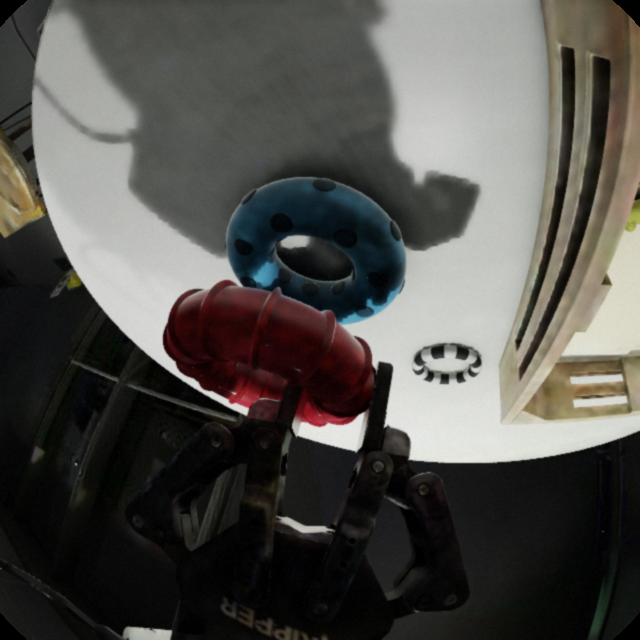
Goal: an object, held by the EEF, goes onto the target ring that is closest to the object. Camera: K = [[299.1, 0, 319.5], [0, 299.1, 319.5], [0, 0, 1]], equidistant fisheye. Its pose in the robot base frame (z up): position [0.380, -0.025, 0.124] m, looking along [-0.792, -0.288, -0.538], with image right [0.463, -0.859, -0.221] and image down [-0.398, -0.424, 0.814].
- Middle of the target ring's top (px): [306, 282]
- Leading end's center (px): [276, 339]
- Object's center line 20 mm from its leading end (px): [263, 377]
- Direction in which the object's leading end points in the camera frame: [0.24, -0.81, 0.54]
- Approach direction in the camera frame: [0.22, -0.81, 0.54]
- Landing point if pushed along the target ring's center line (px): [294, 289]
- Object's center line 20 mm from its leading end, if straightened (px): [263, 377]
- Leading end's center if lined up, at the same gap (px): [289, 334]

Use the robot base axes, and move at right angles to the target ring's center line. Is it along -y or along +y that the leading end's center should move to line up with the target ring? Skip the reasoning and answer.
-y

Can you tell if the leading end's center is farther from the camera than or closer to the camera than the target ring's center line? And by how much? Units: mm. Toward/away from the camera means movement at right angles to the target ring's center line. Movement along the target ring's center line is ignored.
8.9 mm farther

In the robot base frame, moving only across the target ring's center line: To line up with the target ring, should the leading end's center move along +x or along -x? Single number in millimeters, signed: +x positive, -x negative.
+9.7

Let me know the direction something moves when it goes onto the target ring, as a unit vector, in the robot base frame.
[0.00, 0.00, -1.00]

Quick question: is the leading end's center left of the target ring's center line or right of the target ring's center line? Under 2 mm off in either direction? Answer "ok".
Left

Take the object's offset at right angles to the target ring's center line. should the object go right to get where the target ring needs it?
yes

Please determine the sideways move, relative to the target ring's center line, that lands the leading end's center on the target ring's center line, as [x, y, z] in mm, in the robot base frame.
[9.7, -2.4, 0.0]
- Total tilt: 1 degree
